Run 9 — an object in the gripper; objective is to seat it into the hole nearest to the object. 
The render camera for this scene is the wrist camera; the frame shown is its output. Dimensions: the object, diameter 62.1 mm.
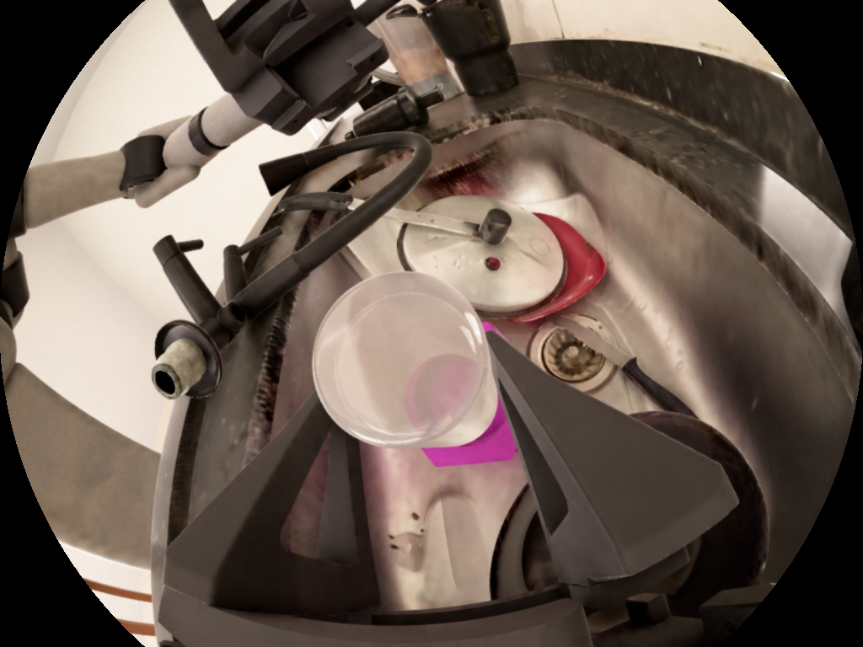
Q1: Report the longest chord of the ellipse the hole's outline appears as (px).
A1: 99 px
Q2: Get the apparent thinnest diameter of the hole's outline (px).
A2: 95 px
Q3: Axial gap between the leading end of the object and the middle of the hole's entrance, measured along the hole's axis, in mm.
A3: 9.4 mm
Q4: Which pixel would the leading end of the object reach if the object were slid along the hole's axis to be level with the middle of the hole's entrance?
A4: (453, 396)
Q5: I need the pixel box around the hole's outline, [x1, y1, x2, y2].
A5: [413, 349, 510, 446]
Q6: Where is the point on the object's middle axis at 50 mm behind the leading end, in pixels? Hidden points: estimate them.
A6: (440, 392)
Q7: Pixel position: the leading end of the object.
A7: (449, 398)
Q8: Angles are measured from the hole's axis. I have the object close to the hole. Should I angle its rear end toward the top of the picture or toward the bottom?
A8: Bottom
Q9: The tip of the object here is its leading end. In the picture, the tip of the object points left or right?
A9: left
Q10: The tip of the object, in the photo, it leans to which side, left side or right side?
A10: left
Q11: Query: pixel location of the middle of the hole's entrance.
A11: (460, 399)
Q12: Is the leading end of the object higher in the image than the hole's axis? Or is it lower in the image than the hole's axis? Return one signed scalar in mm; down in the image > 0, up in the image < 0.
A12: -2.1
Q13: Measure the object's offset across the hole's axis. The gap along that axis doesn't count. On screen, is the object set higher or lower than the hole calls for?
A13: higher
